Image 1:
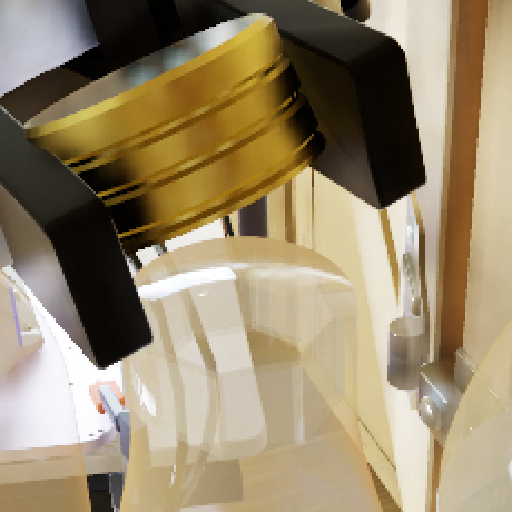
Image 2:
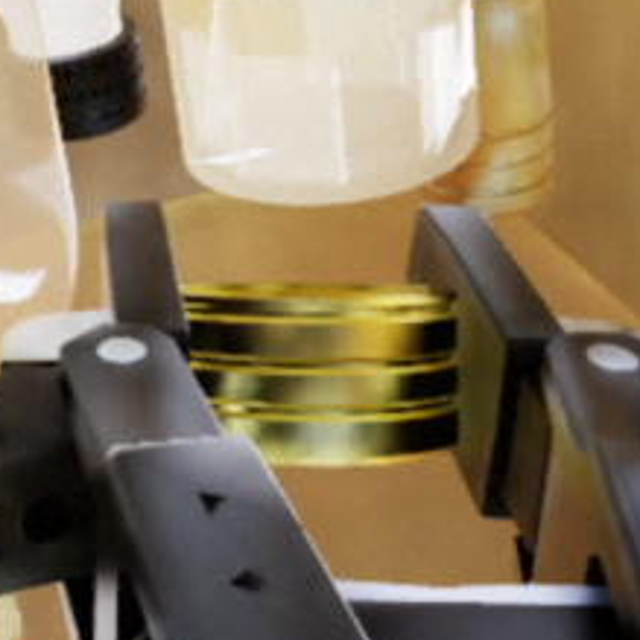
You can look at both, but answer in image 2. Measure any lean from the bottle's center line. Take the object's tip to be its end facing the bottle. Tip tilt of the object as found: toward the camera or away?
As found, the tip is tilted 28° away from the camera.
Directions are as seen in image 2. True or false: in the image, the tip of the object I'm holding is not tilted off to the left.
True
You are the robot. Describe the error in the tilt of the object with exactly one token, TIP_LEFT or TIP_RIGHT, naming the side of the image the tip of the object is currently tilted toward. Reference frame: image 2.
TIP_RIGHT
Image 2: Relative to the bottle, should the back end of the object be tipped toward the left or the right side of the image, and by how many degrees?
Toward the right side, 5 degrees
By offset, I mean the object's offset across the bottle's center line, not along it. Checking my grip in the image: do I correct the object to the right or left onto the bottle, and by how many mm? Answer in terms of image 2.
Right, 4.4 mm
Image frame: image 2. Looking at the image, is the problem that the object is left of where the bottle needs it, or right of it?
It's left of it.
